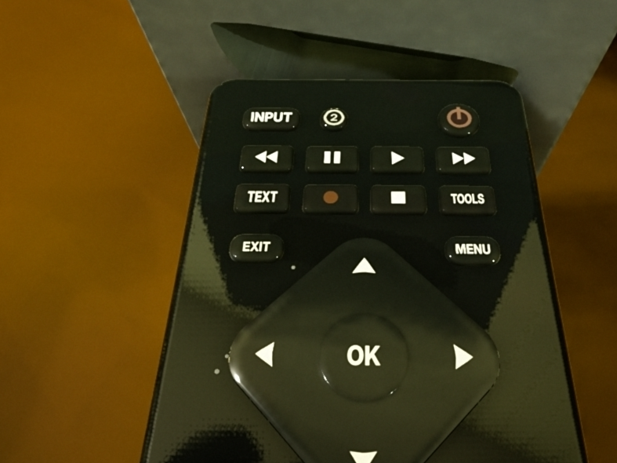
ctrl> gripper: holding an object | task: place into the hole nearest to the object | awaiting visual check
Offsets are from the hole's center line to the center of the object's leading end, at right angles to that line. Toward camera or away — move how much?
2.0 mm toward the camera.
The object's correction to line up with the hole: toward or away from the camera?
Toward
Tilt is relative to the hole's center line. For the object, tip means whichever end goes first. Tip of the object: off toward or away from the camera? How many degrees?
Away, 7.9°
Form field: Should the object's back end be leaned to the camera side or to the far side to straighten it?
The back end should be leaned 7.9° to the far side.
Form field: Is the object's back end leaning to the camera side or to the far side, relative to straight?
The back end leans 7.9° to the camera side.
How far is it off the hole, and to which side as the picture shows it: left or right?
2.4 mm to the right
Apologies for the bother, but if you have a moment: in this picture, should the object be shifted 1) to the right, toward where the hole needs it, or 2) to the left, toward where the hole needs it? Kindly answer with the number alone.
2
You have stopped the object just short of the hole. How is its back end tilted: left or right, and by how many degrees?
Right, 10.3°
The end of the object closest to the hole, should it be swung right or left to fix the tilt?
It should be swung right.
